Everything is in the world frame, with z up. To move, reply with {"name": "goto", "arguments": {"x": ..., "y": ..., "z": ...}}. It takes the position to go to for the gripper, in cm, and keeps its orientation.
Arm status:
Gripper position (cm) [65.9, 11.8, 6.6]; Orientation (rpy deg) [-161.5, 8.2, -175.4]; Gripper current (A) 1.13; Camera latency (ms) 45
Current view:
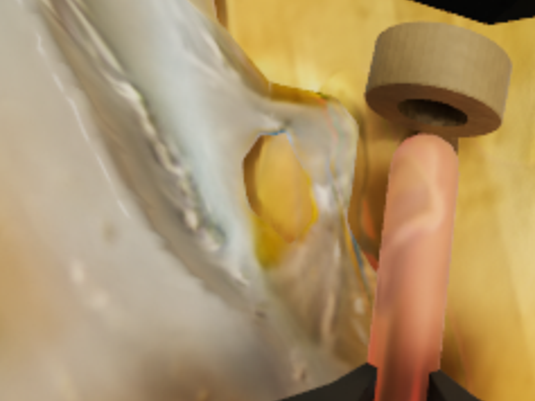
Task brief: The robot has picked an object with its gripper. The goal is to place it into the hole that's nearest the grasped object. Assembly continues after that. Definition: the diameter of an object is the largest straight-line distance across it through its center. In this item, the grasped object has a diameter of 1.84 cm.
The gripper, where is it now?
[65.9, 11.8, 6.6]
